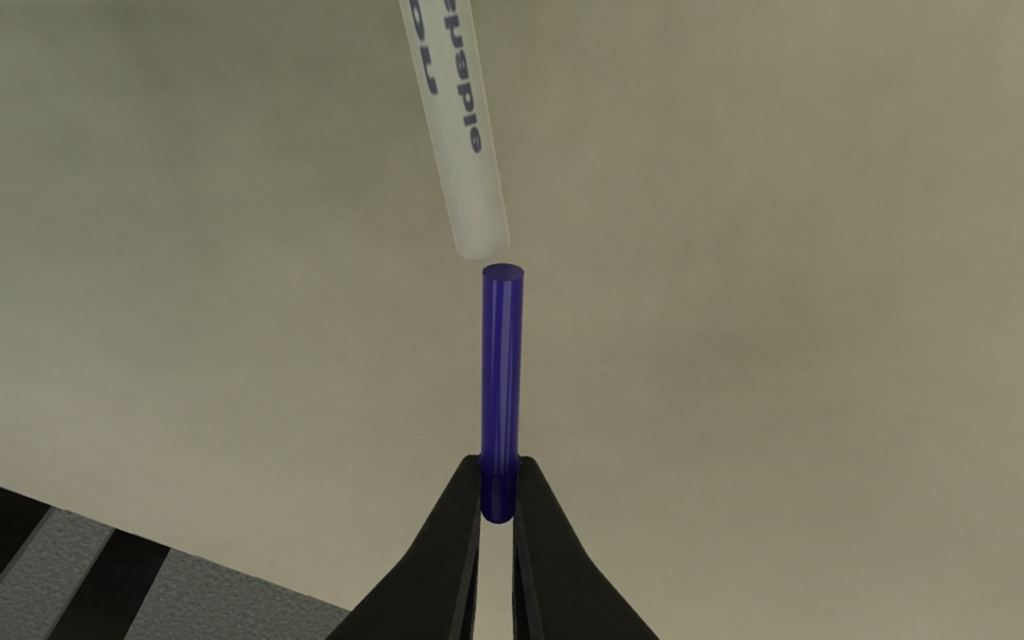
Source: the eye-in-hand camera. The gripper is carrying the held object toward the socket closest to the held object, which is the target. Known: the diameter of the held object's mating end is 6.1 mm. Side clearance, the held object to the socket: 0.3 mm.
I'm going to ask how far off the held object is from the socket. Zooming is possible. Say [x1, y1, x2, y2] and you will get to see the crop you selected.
[360, 190, 630, 460]
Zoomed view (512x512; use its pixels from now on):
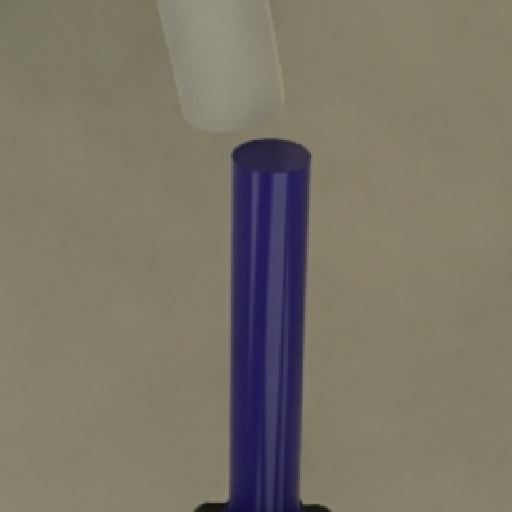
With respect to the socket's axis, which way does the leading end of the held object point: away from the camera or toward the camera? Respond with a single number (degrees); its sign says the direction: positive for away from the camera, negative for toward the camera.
4.1
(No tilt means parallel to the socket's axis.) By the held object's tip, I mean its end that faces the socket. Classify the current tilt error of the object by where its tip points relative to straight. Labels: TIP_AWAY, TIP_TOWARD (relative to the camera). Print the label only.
TIP_AWAY
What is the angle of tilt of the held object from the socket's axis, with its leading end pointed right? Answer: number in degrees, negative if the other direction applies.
10.6
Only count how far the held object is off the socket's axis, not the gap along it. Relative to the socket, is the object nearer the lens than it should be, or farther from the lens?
Nearer
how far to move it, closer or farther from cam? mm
farther, 6.7 mm
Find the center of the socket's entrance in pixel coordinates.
[234, 105]
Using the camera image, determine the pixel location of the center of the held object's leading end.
[271, 155]
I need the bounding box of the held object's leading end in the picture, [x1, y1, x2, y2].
[231, 138, 311, 173]
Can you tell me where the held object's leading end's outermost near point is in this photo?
[276, 173]
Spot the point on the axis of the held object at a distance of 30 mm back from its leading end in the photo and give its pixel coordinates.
[265, 460]
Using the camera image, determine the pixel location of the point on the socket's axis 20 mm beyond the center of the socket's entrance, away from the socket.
[273, 300]
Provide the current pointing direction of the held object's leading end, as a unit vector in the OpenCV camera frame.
[0.03, -0.86, -0.50]
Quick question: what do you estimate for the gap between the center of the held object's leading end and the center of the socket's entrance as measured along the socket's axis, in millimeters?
1.2 mm
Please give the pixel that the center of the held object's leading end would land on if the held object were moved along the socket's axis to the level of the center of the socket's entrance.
[268, 141]
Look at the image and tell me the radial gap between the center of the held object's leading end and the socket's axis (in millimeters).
7.0 mm
